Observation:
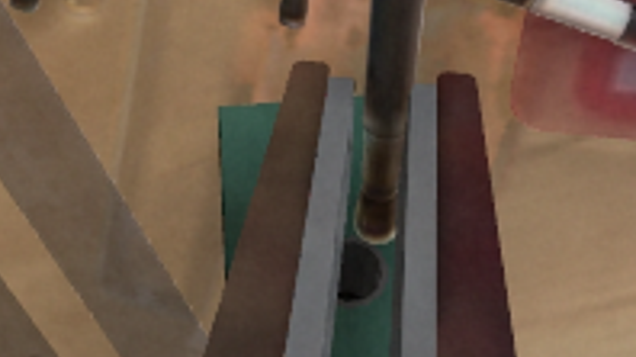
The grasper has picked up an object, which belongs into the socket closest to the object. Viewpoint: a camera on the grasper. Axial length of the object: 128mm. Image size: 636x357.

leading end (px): (375, 227)
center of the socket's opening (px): (349, 270)
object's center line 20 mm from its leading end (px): (386, 116)
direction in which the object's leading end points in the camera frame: [0.01, 0.76, 0.65]
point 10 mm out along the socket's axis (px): (354, 238)
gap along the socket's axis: 10 mm
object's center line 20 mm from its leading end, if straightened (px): (390, 141)
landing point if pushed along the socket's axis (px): (370, 259)

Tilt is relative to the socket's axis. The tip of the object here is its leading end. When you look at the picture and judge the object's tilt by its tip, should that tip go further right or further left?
The tip should go further left.

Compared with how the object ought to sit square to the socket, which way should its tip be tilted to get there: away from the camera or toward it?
Away from the camera

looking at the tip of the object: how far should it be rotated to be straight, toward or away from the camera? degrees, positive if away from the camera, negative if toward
+11.2°

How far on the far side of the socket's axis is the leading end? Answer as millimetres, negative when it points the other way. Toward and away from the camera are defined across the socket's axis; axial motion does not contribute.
+2

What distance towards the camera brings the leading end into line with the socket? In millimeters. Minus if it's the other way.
+2

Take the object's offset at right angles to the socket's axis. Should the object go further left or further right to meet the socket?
left
